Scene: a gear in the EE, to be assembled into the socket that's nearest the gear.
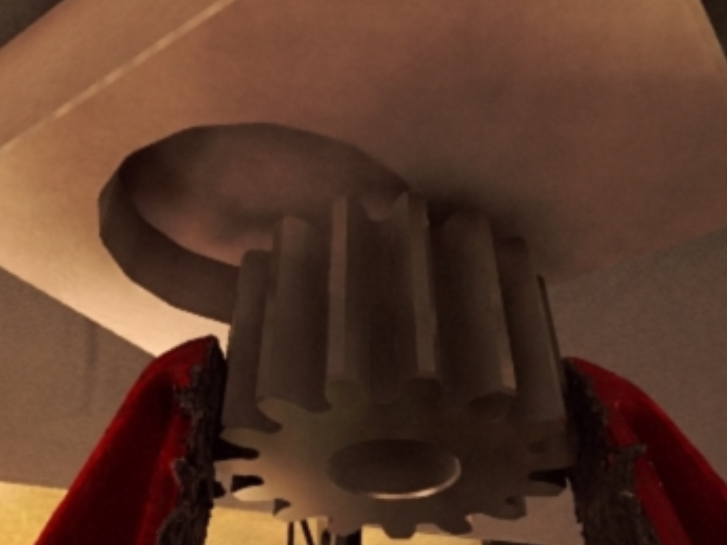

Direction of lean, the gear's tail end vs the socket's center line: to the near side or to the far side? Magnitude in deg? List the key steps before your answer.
If it were straight, the gear would be seen about 56° from end-on
It's seen about 53° from end-on
Its tail end leans 56 - 53 = 3° to the near side, so its leading end points to the far side
Answer: near side, 3°
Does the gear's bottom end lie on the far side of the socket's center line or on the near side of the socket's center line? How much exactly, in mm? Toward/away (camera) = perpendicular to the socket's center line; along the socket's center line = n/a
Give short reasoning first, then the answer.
Leading end at (387, 296), socket at (263, 242)
Gap along the axis ≈ 2.5 mm
Pushed straight in, it lands at (386, 281)
Its miss has a component of 33.8 px to the far side
Scale that way ≈ 4.3 px/mm
Offset = 33.8 / 4.3 = 7.9 mm
Answer: far side, 7.9 mm
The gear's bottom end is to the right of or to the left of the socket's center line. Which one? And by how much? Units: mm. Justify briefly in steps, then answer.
Leading end at (387, 296), socket at (263, 242)
Gap along the axis ≈ 2.5 mm
Pushed straight in, it lands at (386, 281)
Its miss has a component of 124.6 px right
Scale that way ≈ 7.24 px/mm
Offset = 124.6 / 7.24 = 17.2 mm
Answer: right, 17.2 mm
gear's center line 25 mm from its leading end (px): (392, 469)
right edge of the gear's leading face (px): (539, 302)
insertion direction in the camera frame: [0.04, -0.74, 0.67]
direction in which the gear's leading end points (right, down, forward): [0.04, -0.71, 0.71]
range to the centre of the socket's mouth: 10.1 cm
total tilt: 3°
